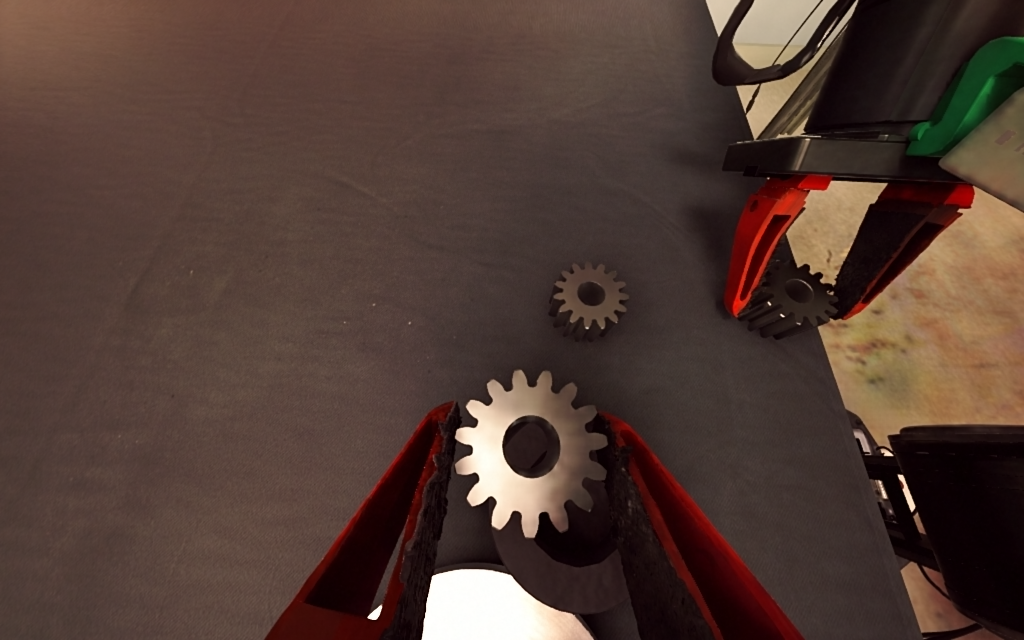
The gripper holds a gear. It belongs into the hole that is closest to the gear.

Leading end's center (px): (525, 444)
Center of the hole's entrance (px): (575, 501)
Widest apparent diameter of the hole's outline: 124 px
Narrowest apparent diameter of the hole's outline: 106 px
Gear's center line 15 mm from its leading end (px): (528, 445)
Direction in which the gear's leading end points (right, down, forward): [-0.01, 0.37, 0.93]
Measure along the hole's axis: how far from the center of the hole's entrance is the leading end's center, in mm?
Unclear from nearly end-on: probably 16 to 31 mm. A look from the side would help.
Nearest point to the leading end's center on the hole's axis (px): (592, 516)
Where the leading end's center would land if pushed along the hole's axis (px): (522, 443)
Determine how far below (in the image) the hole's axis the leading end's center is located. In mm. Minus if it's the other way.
-21.6
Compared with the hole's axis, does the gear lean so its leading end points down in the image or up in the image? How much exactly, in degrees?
0°
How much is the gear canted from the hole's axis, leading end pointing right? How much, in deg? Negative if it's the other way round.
0
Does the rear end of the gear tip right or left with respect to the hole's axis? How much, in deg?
0°
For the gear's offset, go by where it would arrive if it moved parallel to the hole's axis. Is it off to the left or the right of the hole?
left
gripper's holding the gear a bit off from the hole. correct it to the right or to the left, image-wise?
to the right
